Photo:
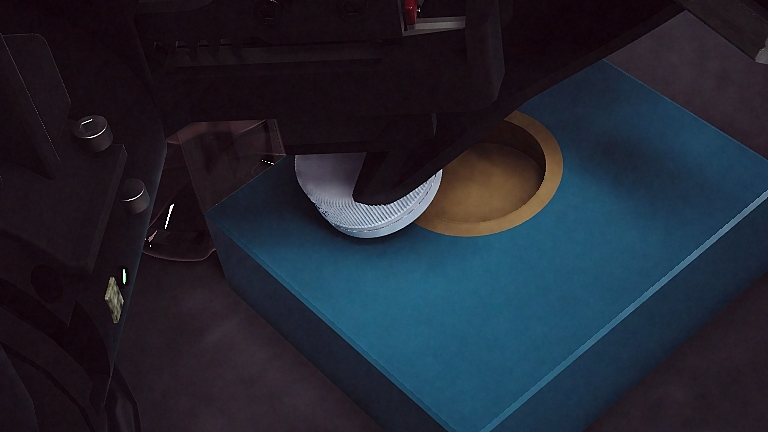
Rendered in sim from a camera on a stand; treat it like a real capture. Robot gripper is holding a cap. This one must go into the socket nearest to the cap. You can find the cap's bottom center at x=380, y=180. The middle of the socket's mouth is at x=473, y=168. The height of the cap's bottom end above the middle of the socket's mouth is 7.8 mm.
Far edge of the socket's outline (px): x=463, y=118
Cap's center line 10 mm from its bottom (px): x=363, y=157
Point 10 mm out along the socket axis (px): x=469, y=138
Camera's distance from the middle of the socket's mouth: 34.1 cm
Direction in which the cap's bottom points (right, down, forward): [0.38, 0.50, 0.78]
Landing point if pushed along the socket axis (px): x=385, y=203
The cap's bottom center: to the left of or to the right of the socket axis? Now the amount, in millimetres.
21.5 mm left
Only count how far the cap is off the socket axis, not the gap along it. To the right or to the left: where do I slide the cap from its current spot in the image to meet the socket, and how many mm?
To the right, 21.5 mm
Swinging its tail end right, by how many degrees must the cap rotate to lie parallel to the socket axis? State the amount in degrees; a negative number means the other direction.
+15
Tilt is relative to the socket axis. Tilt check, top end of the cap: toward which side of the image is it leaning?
Left
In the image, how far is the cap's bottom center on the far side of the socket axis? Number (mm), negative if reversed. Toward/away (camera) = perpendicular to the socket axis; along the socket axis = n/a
-6.1
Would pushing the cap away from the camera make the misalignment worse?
No
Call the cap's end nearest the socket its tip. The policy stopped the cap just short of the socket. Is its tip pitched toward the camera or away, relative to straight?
Its tip is pitched away from the camera.
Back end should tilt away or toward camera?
away
